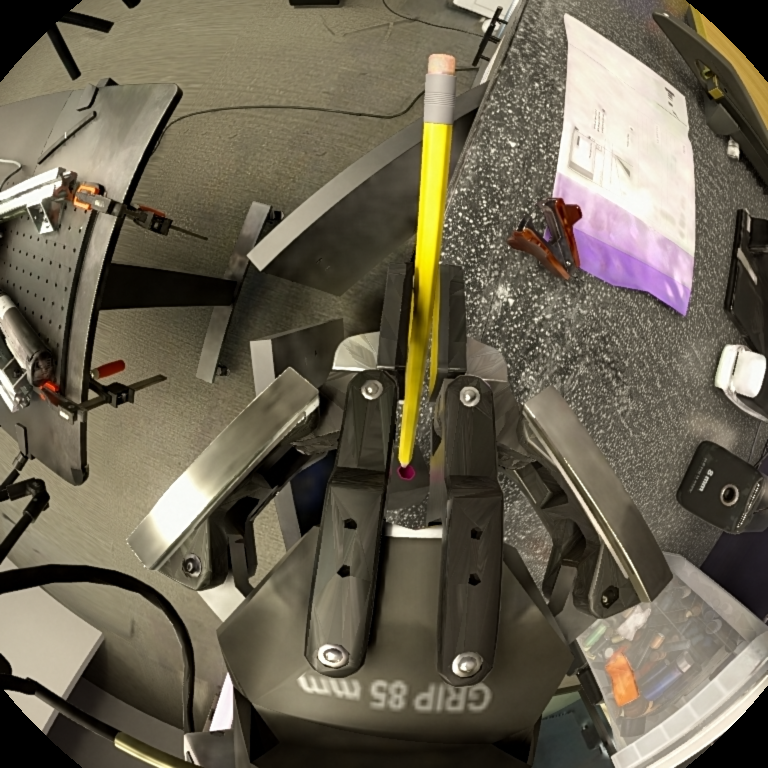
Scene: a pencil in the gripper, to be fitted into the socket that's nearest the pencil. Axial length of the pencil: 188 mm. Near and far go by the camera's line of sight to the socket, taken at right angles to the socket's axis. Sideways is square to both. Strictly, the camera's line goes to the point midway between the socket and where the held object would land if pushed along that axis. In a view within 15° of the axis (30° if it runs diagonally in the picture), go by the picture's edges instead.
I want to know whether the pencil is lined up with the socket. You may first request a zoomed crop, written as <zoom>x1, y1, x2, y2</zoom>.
<zoom>350, 410, 450, 510</zoom>
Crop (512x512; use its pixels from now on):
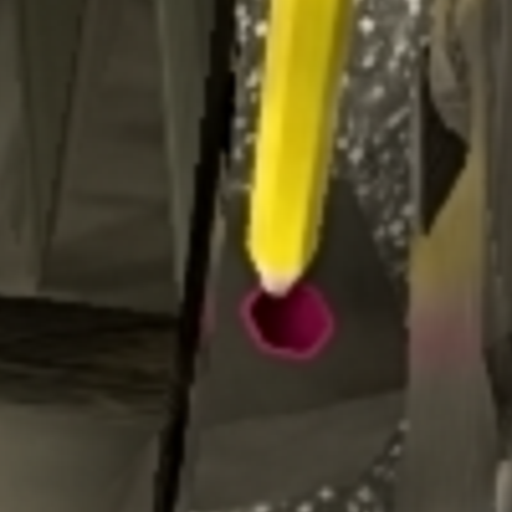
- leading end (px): (274, 301)
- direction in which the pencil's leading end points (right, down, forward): [-0.02, 0.68, 0.73]
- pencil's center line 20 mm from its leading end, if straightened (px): (330, 208)
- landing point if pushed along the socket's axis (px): (268, 313)
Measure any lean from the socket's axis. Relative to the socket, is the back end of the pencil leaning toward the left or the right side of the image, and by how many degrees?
Toward the left side, 11 degrees
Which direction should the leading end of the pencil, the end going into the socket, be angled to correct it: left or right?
left
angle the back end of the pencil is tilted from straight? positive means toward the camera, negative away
+8°
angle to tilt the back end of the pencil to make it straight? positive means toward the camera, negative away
-8°
